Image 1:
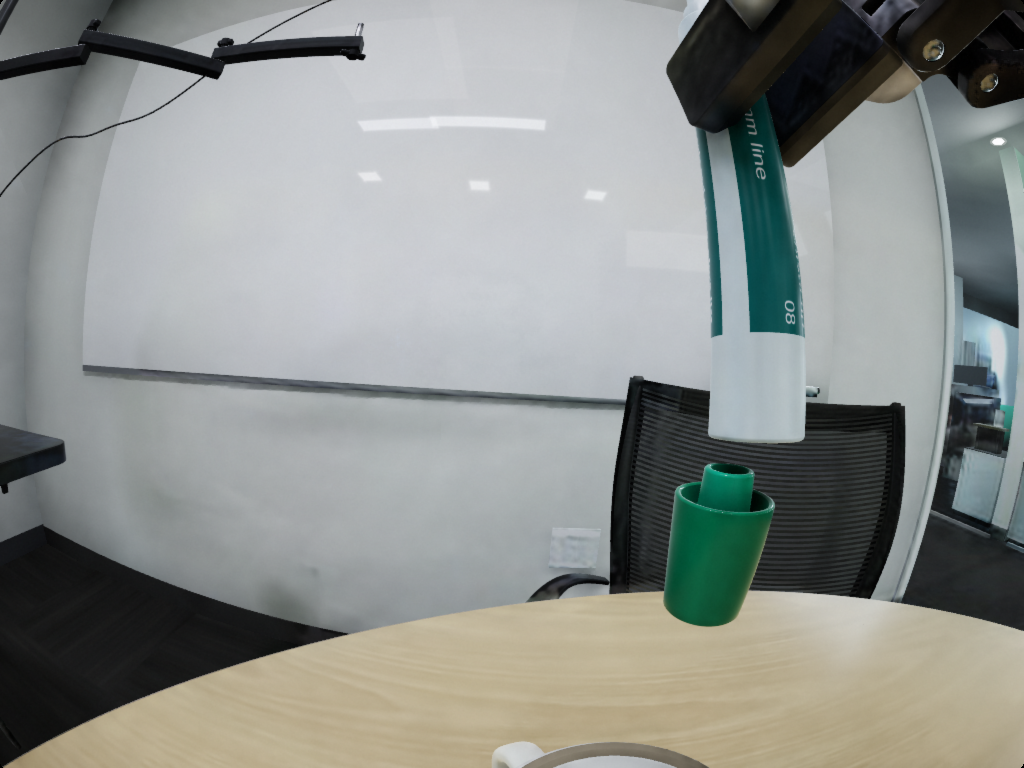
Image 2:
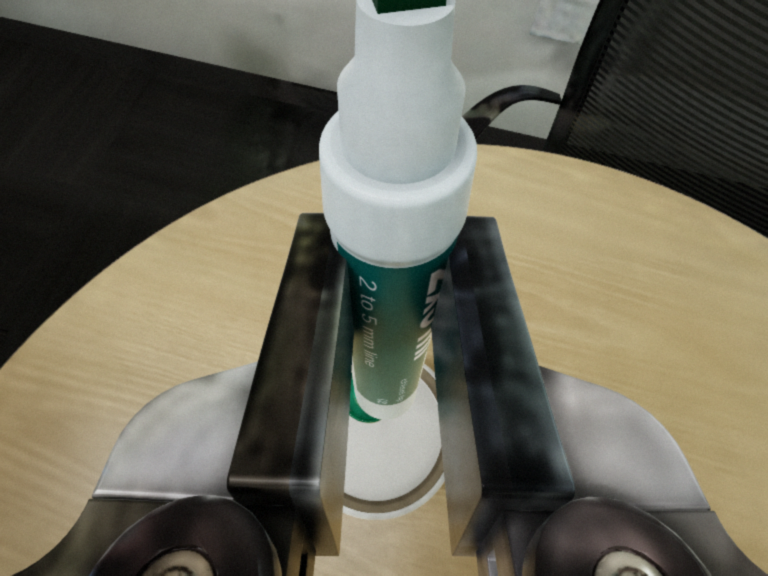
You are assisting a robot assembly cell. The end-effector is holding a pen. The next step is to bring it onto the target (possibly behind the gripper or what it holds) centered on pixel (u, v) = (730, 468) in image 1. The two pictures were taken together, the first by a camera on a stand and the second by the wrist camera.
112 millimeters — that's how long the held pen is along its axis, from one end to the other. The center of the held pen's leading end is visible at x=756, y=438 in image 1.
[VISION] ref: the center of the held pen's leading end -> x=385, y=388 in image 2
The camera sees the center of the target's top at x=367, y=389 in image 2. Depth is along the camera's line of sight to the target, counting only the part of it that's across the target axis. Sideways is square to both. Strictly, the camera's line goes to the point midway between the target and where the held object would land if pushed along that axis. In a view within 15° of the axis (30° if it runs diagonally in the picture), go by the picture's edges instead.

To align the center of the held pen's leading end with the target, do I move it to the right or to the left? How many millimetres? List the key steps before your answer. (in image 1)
Lower end at x=756, y=438, target at x=730, y=468
Gap along the axis ≈ 5.3 mm
Pushed straight on, it lands at x=751, y=467
Its miss has a component of 21.3 px to the right
Scale that way ≈ 5.33 px/mm
Offset = 21.3 / 5.33 = 4.0 mm
Answer: left, 4.0 mm

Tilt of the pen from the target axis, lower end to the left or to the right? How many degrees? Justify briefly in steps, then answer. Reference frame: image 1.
Lower end at x=756, y=438
50 mm back along its center line: x=743, y=179
If it were straight, that would be at x=764, y=170
The difference has a component of 20.7 px to the left
At about 4.96 px/mm, that's 20.7 / 4.96 = 4.2 mm
Its back end leans asin(4.2 / 50) = 5° that way, so its lower end points to the right
Answer: right, 5°

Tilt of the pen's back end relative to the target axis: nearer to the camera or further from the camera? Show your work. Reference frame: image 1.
If it were straight, the pen would be seen about 81° from end-on
It's seen about 85° from end-on
Its back end leans 85 - 81 = 4° further from the camera, so its lower end points nearer to the camera
Answer: further

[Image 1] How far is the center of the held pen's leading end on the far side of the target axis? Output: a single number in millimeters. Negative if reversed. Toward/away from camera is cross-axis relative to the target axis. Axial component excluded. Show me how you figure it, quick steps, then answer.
Lower end at x=756, y=438, target at x=730, y=468
Gap along the axis ≈ 5.3 mm
Pushed straight on, it lands at x=751, y=467
Its miss has a component of 4.4 px further from the camera
Scale that way ≈ 1.23 px/mm
Offset = 4.4 / 1.23 = 3.6 mm
Answer: 3.6

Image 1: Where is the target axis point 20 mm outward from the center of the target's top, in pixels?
x=743, y=354

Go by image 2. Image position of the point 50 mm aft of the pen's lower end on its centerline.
x=389, y=319

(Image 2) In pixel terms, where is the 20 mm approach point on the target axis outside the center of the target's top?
x=366, y=378

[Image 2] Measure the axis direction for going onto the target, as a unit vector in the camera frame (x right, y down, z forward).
[-0.01, 0.38, 0.93]

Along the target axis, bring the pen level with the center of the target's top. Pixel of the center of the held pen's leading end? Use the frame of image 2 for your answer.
x=385, y=391

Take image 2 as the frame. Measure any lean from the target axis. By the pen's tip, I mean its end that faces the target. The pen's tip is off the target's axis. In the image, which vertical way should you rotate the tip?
Up

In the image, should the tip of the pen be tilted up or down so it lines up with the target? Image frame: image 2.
up
